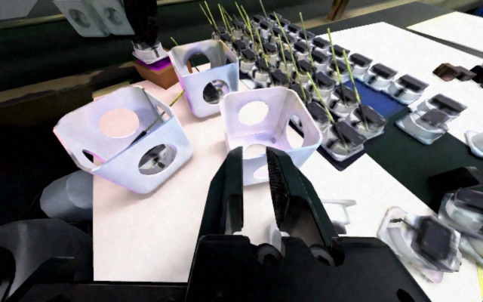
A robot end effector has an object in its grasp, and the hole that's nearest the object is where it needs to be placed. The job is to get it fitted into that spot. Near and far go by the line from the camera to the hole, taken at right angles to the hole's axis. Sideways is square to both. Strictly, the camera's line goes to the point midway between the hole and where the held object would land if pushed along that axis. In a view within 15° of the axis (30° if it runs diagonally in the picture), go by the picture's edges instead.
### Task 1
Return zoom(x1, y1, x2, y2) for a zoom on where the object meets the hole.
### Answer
zoom(110, 10, 210, 110)
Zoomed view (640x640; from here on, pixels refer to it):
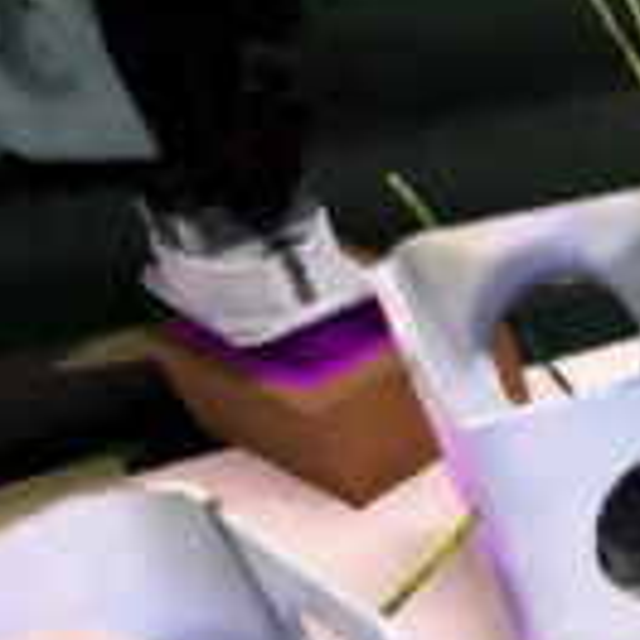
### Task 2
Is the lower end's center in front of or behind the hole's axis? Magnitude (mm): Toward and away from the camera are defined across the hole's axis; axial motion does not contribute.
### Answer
Unclear from this view: probably between 11.0 mm in front and 2.0 mm behind. I'd look again from closer, or from another side.
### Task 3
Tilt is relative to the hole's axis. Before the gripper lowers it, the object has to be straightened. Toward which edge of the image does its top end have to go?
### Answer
Left
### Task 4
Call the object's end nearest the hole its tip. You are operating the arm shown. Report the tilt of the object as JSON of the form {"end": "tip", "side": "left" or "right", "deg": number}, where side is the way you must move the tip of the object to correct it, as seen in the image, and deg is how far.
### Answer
{"end": "tip", "side": "right", "deg": 2.6}
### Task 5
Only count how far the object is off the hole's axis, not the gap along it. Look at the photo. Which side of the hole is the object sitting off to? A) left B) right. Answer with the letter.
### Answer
A
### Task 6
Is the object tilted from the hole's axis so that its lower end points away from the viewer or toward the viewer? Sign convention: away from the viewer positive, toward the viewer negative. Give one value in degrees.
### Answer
3.4
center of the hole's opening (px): (314, 317)
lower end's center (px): (267, 289)
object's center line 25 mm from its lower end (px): (221, 188)
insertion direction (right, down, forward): [0.00, 0.52, 0.85]
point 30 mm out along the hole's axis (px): (259, 200)
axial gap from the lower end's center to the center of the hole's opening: 9.9 mm
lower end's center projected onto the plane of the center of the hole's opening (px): (285, 324)
